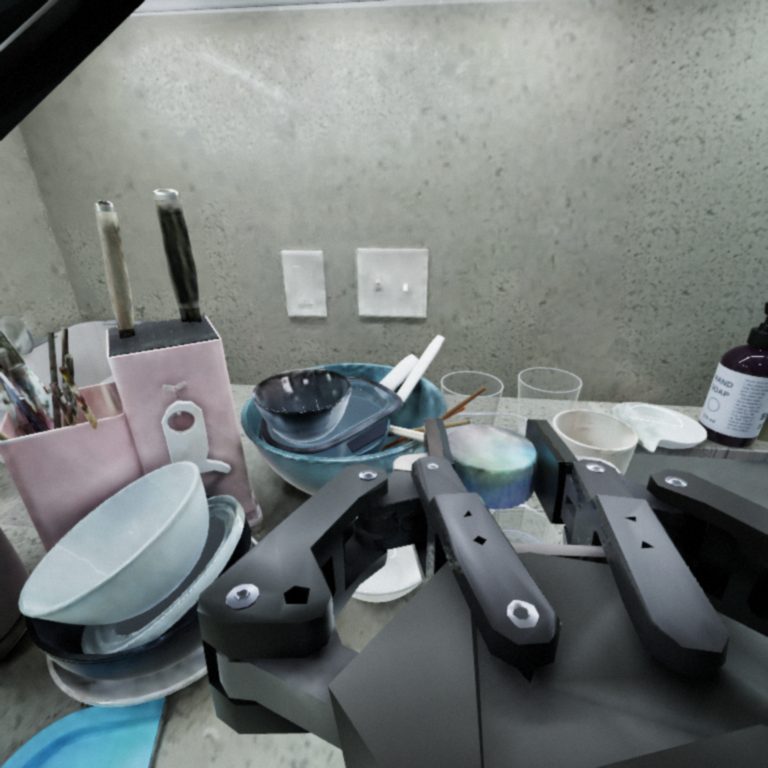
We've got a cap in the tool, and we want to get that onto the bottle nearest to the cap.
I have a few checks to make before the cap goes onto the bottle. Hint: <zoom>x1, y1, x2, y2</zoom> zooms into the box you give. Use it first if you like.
<zoom>390, 400, 610, 620</zoom>
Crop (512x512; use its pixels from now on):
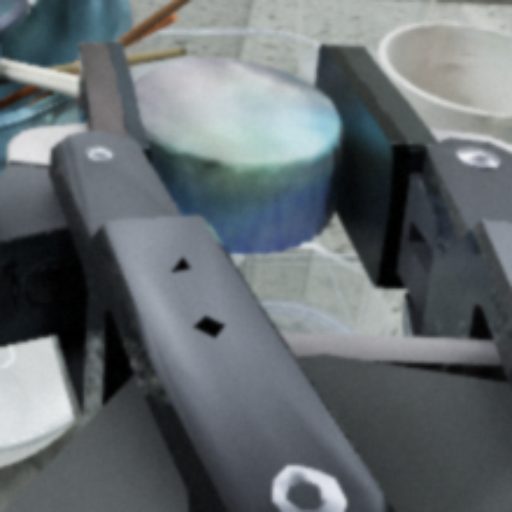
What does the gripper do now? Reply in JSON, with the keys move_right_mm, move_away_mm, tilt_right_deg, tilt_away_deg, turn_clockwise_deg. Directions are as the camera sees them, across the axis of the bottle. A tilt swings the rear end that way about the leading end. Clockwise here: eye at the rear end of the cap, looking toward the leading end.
{"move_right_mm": 14.5, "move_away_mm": -2.2, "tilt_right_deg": 1, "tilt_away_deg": -3, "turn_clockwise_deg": 0}
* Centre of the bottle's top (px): [303, 299]
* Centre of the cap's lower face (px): [224, 187]
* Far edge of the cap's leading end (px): [236, 133]
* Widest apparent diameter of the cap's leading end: 219 px
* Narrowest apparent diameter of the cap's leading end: 122 px
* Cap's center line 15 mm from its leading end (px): [233, 106]
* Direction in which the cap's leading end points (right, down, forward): [0.00, 0.92, 0.38]
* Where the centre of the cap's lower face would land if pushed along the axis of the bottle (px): [214, 269]
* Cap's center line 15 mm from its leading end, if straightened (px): [233, 109]
